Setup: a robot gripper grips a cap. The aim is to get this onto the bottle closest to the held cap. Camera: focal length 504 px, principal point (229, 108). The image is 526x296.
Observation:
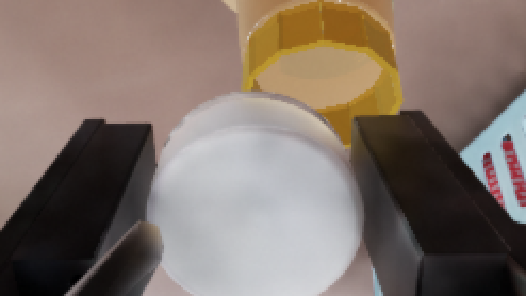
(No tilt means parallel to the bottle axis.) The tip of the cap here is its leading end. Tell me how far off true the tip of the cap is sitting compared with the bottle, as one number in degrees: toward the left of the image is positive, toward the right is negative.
4°
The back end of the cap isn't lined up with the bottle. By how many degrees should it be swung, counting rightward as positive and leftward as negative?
-4°
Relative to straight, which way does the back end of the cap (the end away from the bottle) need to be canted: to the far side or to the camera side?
Far side
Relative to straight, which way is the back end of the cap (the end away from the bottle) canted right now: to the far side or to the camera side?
Camera side
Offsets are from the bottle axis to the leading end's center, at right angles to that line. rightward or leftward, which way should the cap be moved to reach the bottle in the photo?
rightward
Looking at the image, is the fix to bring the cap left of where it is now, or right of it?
The fix is to bring it right.
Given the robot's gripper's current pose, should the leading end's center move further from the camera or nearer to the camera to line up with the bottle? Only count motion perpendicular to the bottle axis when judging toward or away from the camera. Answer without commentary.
nearer
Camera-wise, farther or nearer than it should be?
Farther
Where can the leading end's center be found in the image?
(253, 180)
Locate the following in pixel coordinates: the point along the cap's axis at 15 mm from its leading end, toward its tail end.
(254, 221)
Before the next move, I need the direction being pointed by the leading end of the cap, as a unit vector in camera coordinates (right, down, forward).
[0.03, -0.35, 0.94]
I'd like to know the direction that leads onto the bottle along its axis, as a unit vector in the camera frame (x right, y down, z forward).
[0.06, -0.73, 0.68]
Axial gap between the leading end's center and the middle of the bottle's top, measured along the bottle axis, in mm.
13.3 mm
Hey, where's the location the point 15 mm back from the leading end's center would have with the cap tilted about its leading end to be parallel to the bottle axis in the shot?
(250, 247)
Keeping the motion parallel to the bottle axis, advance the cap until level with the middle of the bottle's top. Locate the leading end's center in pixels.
(255, 130)
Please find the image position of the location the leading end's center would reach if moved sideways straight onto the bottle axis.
(324, 153)
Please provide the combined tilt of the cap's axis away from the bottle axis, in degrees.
26°
